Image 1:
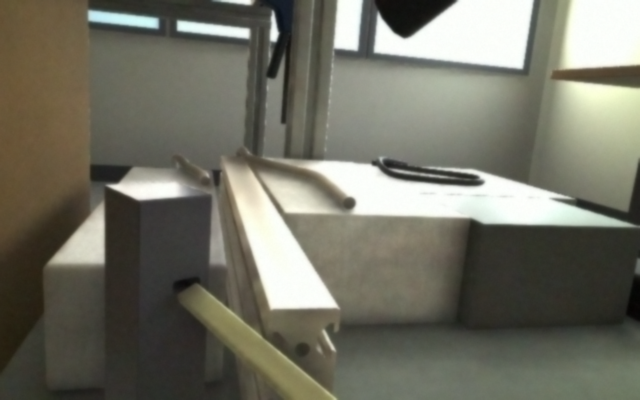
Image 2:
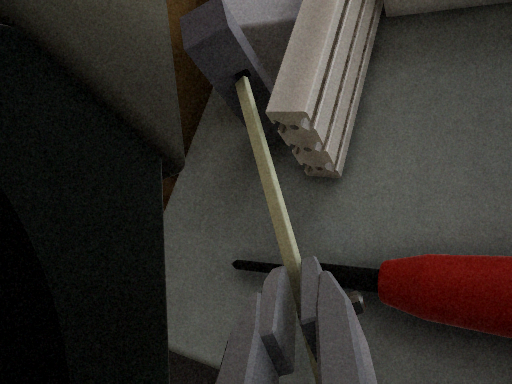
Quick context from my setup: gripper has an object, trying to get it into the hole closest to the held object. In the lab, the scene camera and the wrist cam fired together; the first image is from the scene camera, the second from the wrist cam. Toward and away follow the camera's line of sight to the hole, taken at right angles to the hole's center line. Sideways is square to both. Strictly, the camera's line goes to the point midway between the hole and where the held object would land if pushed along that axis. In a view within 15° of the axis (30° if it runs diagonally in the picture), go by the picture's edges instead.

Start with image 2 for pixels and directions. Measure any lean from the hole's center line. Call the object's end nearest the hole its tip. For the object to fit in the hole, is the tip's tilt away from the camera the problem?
No

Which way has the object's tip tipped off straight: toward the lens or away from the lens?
Toward the lens, by 6°.

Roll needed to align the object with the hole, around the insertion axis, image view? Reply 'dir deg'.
cw 24

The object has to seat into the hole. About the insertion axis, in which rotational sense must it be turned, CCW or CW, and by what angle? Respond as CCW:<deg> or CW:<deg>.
CW:24

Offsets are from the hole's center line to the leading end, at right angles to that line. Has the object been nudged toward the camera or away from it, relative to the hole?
Away from it

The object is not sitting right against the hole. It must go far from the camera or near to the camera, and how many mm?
Near to the camera, by 0.9 mm.

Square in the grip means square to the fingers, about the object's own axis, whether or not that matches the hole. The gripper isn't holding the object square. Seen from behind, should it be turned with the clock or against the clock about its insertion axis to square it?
It should be turned with the clock.

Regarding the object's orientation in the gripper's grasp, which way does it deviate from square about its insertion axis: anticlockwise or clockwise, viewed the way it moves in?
Anticlockwise

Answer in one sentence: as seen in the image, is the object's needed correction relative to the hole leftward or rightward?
Its needed correction is rightward.

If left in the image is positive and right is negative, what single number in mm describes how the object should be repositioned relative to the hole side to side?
-0.6 mm

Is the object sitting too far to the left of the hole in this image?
Yes
